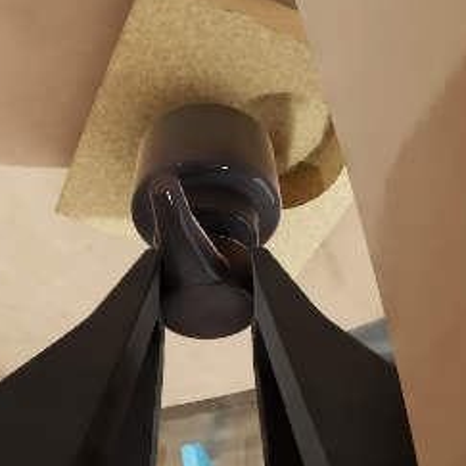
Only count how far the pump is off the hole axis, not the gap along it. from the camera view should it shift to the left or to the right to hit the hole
to the right
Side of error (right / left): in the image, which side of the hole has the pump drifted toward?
Left
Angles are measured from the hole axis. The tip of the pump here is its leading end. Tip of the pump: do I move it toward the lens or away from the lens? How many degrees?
Away from the lens, 4.3°
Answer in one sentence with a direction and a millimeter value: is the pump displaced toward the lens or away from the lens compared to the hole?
It is displaced 4.7 mm toward the lens.
